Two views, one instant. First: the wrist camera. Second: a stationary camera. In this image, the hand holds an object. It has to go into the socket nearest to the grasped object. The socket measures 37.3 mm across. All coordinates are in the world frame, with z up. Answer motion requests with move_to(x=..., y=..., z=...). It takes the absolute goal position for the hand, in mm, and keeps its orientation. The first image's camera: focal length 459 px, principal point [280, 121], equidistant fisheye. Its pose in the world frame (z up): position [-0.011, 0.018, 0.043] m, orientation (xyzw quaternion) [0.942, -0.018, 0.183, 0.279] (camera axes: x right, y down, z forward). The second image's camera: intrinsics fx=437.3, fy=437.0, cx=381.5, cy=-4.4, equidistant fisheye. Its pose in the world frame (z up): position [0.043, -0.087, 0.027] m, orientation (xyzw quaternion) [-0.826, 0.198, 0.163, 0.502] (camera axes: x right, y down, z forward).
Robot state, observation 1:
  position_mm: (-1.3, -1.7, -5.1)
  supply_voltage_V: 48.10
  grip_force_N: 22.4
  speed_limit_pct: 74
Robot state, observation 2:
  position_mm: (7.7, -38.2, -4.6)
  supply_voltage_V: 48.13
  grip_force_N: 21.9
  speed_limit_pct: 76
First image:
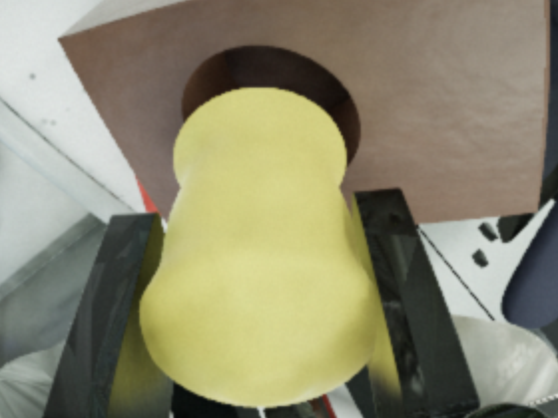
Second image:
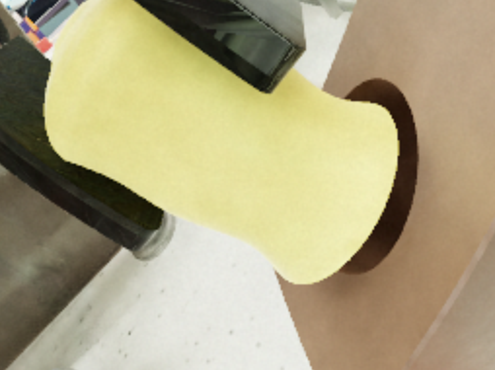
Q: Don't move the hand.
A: move_to(x=7.7, y=-38.2, z=-4.6)

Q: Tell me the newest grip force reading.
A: 21.9 N
